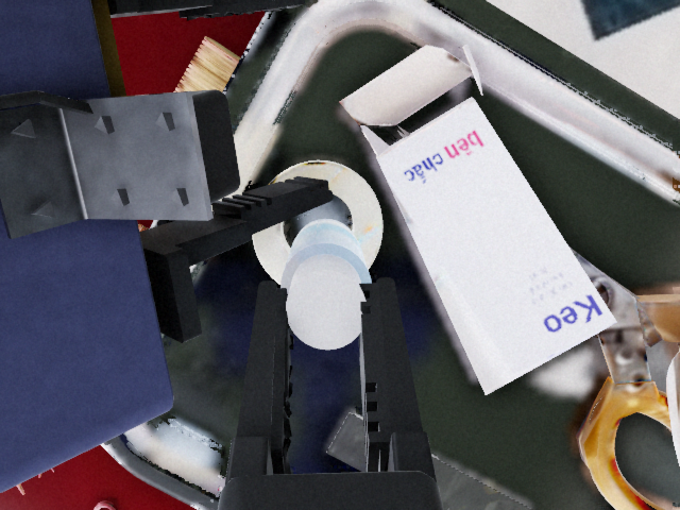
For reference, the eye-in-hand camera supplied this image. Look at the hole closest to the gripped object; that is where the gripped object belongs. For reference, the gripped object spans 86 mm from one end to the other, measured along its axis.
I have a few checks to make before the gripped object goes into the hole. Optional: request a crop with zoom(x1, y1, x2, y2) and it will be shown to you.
zoom(240, 120, 440, 320)
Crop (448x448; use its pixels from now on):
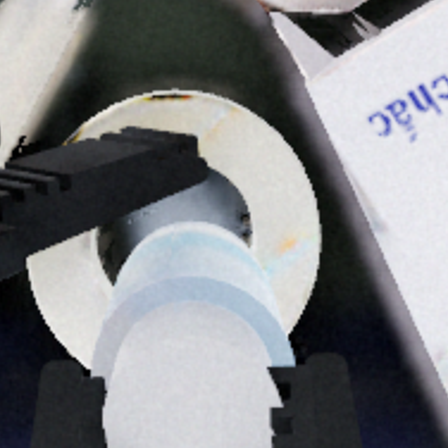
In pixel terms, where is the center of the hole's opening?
(173, 244)
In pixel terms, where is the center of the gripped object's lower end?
(193, 294)
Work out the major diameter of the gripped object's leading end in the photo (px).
149 px
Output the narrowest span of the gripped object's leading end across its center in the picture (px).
143 px
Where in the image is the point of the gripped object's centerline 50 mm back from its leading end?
(193, 356)
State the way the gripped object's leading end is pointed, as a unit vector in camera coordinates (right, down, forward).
[-0.02, -0.14, 0.99]
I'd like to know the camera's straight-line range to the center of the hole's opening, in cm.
25.8 cm
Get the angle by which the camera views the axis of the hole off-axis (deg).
6 degrees
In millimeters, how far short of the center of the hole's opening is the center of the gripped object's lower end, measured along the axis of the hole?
Hard to tell from nearly end-on: probably 15 to 42 mm. A look from the side would help.
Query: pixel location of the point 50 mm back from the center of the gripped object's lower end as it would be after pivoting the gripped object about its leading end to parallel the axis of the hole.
(197, 354)
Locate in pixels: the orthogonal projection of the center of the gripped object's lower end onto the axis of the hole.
(172, 265)
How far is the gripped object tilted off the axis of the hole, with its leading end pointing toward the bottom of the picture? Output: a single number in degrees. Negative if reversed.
0
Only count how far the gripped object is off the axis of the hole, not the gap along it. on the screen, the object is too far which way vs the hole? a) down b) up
a
